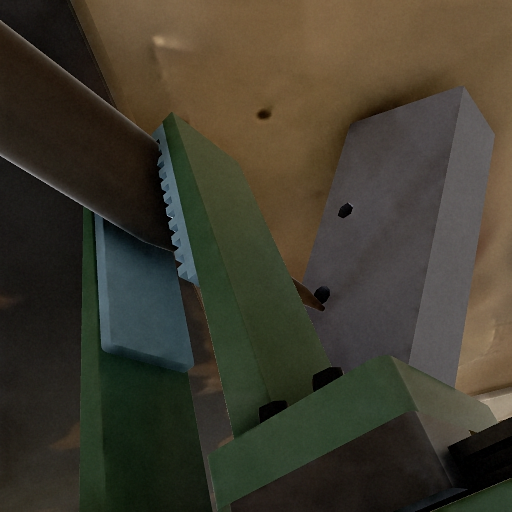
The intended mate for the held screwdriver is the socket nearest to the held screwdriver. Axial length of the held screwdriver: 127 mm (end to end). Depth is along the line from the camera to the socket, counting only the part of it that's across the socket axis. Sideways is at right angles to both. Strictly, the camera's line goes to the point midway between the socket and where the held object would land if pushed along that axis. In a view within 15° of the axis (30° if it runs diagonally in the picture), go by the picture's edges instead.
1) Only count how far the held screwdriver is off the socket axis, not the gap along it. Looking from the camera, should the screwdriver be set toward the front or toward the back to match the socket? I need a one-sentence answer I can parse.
It should be set toward the back.

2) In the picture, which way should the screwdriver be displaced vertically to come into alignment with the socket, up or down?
Up

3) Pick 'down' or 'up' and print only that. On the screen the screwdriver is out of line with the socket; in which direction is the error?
down

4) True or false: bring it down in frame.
False
